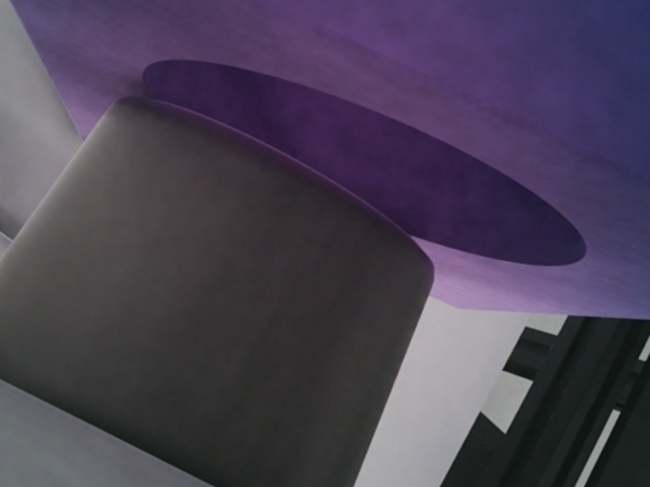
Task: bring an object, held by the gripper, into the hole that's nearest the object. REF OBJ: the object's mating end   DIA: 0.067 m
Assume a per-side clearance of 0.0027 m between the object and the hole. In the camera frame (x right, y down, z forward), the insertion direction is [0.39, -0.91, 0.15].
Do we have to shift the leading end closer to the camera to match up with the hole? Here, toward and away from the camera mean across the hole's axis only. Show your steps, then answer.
Leading end at (276, 185), hole at (354, 173)
Gap along the axis ≈ 4.6 mm
Pushed straight in, it lands at (287, 161)
Its miss has a component of 14.9 px farther from the camera
Scale that way ≈ 1.23 px/mm
Offset = 14.9 / 1.23 = 12.1 mm
Answer: Yes
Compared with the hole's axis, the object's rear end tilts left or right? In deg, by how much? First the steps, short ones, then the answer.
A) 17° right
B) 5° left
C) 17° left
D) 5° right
Leading end at (276, 185)
30 mm back along its center line: (191, 342)
If it were straight, that would be at (205, 349)
The difference has a component of 15.9 px left
At about 6.04 px/mm, that's 15.9 / 6.04 = 2.6 mm
Its rear end leans asin(2.6 / 30) = 5° that way, so its leading end points right
Answer: B
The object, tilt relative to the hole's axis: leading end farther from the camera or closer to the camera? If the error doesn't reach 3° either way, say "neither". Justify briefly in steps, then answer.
If it were straight, the object would be seen about 81° from end-on
It's seen about 81° from end-on
Its rear end leans 81 - 81 = 0°
Answer: neither
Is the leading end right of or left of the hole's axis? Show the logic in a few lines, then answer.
Leading end at (276, 185), hole at (354, 173)
Gap along the axis ≈ 4.6 mm
Pushed straight in, it lands at (287, 161)
Its miss has a component of 66.5 px left
Scale that way ≈ 6.1 px/mm
Offset = 66.5 / 6.1 = 10.9 mm
Answer: Left
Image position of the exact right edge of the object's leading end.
(434, 269)
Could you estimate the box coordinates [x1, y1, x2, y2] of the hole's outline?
[142, 59, 586, 266]
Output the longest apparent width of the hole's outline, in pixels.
477
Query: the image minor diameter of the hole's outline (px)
103
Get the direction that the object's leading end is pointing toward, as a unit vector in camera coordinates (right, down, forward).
[0.47, -0.87, 0.15]
